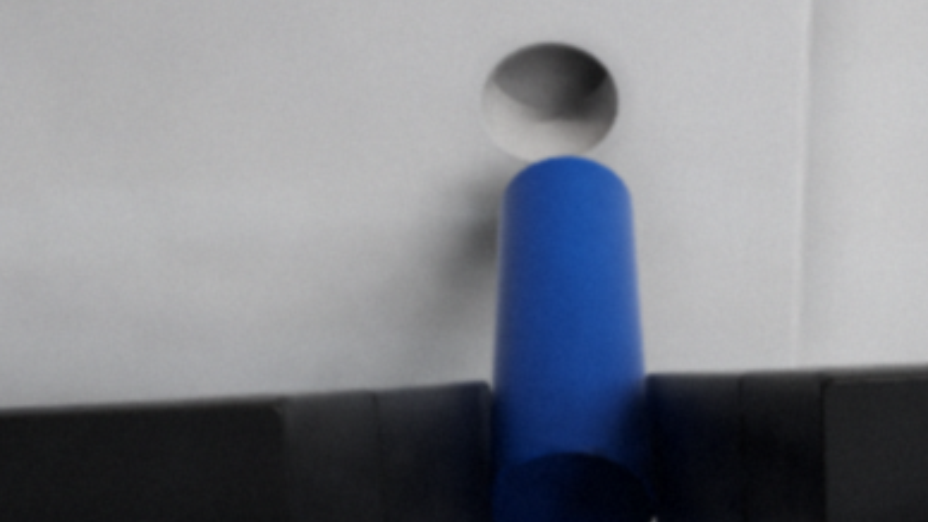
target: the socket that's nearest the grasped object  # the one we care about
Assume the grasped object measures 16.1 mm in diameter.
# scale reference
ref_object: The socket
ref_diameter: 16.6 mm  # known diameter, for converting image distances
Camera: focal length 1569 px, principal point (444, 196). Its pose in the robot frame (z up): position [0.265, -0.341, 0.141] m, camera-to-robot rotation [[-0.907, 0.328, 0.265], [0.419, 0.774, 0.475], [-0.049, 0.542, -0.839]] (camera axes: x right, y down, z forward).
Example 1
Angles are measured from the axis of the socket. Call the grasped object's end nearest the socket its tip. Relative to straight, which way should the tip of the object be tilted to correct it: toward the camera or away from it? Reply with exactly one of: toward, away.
away
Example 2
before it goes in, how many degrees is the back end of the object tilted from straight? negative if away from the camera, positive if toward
-2°
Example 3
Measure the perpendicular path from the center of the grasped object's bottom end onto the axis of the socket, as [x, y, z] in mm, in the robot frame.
[-1.5, -8.7, 0.0]
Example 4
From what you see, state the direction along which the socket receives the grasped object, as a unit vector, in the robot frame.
[0.00, 0.00, -1.00]
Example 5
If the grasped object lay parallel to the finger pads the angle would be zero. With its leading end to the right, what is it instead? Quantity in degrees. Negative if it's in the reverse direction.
1
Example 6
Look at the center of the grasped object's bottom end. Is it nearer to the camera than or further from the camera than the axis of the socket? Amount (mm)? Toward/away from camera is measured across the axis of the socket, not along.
further, 8.7 mm
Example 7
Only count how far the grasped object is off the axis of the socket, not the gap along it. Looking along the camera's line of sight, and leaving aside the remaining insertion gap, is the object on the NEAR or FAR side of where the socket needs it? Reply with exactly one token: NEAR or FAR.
FAR
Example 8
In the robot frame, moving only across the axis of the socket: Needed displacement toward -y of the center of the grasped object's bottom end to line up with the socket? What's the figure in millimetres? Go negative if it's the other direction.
8.7
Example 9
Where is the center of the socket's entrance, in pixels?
(549, 104)
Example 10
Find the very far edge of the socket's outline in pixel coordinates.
(550, 162)
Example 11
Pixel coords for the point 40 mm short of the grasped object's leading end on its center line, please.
(569, 439)
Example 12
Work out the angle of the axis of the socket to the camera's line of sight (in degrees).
30°
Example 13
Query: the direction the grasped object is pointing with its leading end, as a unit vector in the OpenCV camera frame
[0.05, -0.57, 0.82]
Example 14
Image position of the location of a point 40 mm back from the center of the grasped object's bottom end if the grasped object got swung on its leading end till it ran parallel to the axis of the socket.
(572, 429)
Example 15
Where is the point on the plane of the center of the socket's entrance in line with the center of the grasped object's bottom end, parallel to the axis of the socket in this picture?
(564, 164)
